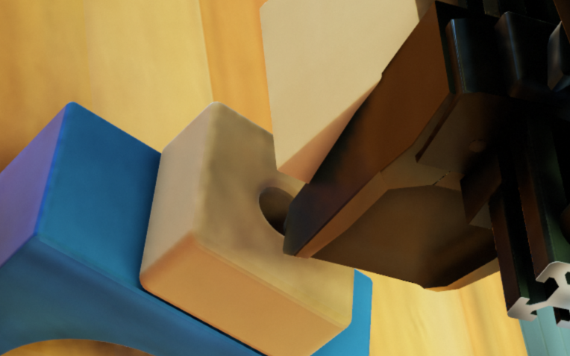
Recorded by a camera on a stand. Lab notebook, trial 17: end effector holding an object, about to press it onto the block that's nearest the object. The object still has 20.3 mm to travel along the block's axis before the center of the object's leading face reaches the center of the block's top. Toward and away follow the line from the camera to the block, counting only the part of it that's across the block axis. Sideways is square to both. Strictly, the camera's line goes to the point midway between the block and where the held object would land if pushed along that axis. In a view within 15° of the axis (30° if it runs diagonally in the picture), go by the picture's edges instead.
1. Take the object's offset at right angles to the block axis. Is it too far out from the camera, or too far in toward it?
Too far in toward the camera, 2.9 mm.

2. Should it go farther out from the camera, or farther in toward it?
Farther out from the camera, 2.9 mm.

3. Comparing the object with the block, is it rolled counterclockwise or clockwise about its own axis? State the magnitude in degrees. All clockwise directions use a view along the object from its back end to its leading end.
Counterclockwise, 11°

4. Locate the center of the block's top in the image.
(283, 209)

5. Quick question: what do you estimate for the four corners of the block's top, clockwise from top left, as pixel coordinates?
(213, 92), (362, 186), (355, 329), (191, 236)

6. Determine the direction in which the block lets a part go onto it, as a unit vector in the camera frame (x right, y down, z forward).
[-0.67, 0.51, 0.54]

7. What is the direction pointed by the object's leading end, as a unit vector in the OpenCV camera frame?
[-0.67, 0.51, 0.54]

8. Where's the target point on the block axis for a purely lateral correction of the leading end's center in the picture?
(370, 134)

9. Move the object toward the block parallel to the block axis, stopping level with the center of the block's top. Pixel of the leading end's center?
(260, 200)
